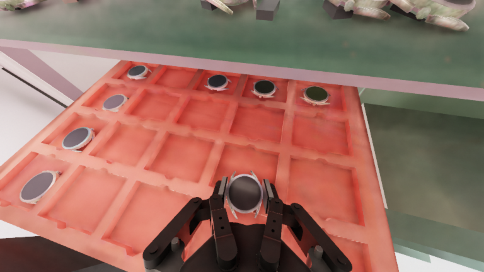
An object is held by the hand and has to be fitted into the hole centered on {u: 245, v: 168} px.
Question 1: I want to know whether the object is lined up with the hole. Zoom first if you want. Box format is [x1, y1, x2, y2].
[180, 82, 370, 272]
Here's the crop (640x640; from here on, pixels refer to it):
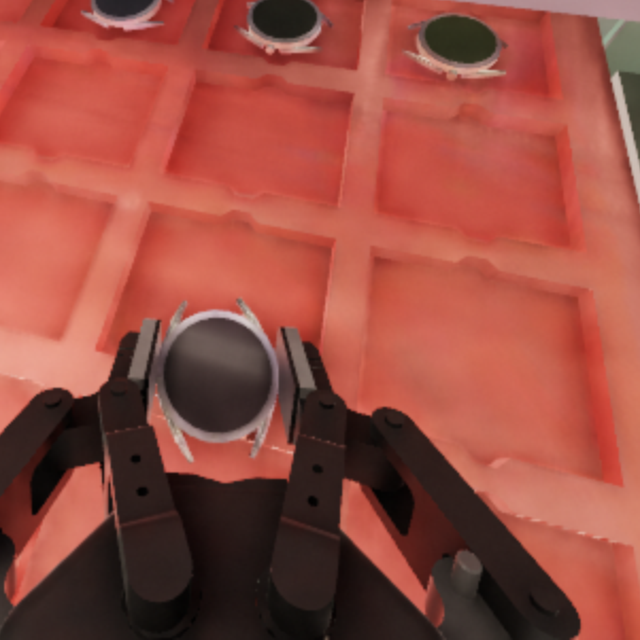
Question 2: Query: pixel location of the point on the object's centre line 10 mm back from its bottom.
(217, 372)
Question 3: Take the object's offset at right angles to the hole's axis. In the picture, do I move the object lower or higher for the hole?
Move it higher in the picture.
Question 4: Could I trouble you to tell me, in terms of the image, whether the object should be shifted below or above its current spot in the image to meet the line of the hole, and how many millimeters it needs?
Above, 35.1 mm
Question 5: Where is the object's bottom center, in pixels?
(216, 375)
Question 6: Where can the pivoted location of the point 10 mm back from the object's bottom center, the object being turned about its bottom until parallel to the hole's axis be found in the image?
(215, 370)
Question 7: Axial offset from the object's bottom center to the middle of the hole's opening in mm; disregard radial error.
Hard to tell from this far: probably 0 to 10 mm. A closer look would help.
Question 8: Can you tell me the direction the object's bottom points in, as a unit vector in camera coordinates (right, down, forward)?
[-0.05, 0.45, 0.89]
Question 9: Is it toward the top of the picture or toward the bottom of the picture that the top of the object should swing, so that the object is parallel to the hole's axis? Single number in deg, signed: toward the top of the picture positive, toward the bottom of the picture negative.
4
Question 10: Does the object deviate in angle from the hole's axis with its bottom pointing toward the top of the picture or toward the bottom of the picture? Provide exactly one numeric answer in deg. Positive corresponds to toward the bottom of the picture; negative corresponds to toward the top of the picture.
-4
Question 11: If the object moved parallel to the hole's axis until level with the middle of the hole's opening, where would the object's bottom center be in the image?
(216, 377)
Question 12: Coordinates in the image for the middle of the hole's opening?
(221, 291)
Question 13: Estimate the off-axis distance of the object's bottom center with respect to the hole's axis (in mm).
35.2
